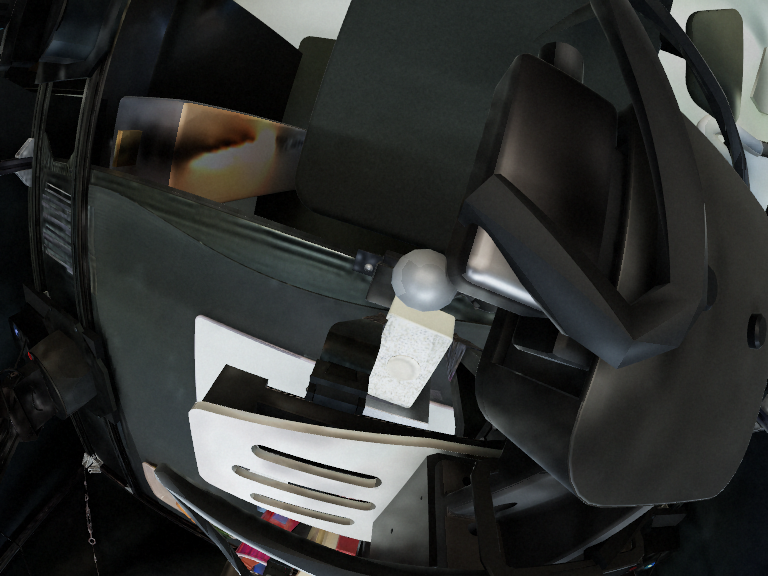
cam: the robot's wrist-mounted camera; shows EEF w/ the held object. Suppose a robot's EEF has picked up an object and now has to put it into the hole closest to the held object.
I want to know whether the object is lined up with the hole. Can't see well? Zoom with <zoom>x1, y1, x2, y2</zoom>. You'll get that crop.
<zoom>240, 270, 440, 470</zoom>
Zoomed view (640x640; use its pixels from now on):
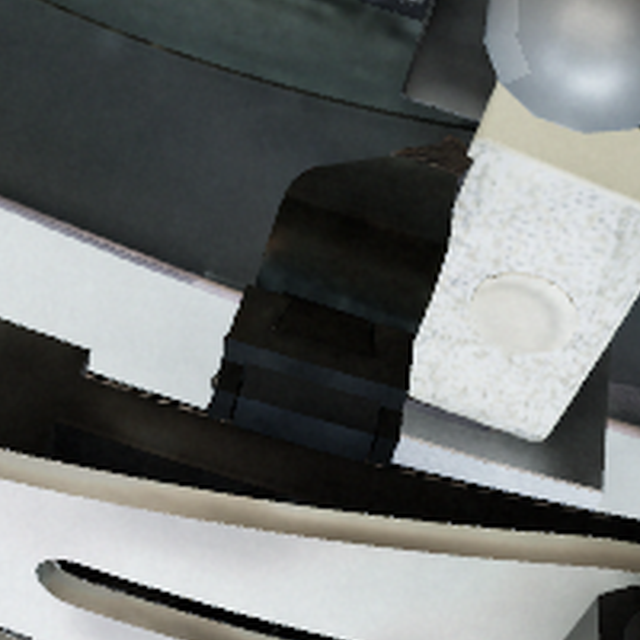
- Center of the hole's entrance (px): [420, 374]
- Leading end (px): [474, 381]
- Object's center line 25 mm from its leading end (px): [508, 306]
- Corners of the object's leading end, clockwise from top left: [412, 318], [559, 372], [540, 446], [384, 388]
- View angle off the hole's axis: 52°
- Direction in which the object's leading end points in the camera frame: [-0.26, 0.80, 0.55]
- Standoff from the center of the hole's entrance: 4.0 mm
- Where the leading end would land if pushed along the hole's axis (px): [469, 394]
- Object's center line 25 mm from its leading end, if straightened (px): [507, 289]
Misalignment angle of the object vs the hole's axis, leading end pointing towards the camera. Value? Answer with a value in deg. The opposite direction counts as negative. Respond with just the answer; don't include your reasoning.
-12
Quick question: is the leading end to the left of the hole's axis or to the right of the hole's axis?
Right
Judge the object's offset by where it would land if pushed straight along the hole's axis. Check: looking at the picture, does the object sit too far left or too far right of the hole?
Too far right
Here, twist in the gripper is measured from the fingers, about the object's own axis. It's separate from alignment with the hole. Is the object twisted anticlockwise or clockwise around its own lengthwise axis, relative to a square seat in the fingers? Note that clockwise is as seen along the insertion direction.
Clockwise
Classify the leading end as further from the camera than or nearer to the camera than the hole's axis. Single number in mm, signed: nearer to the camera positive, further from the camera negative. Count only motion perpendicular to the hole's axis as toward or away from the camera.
1.4
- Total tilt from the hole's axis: 12°
